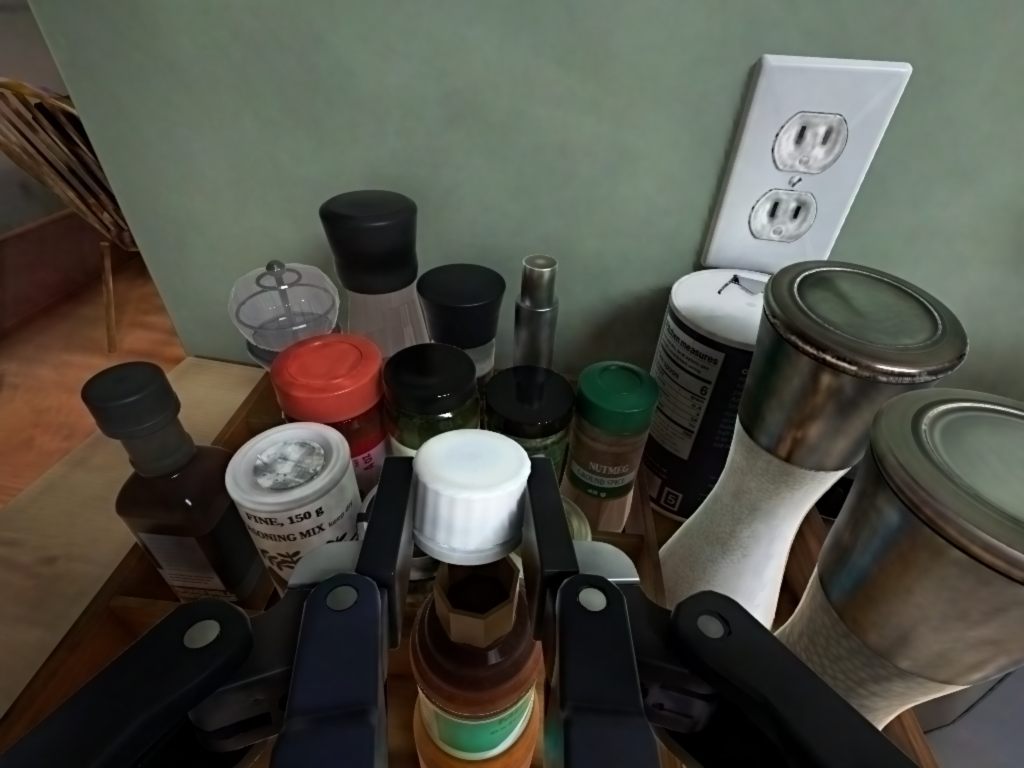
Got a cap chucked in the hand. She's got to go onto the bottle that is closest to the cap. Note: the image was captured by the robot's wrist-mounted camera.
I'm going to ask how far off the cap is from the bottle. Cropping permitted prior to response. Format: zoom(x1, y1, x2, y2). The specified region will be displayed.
zoom(370, 450, 600, 680)
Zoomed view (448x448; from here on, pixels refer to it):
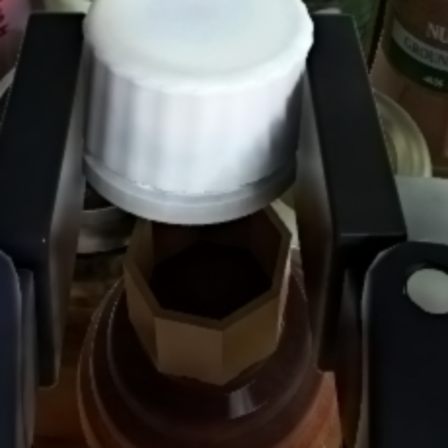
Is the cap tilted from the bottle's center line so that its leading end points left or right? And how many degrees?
left, 4°
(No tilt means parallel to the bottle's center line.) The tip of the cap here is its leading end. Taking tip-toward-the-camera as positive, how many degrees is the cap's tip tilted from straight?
13 degrees
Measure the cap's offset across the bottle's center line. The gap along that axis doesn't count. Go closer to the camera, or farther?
Closer.
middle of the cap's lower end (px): [192, 138]
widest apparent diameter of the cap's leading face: 233 px
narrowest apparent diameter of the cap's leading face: 159 px
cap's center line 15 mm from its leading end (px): [197, 43]
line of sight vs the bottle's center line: 30°
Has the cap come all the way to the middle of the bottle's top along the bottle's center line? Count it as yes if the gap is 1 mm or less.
no
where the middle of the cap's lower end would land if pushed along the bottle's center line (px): [196, 243]
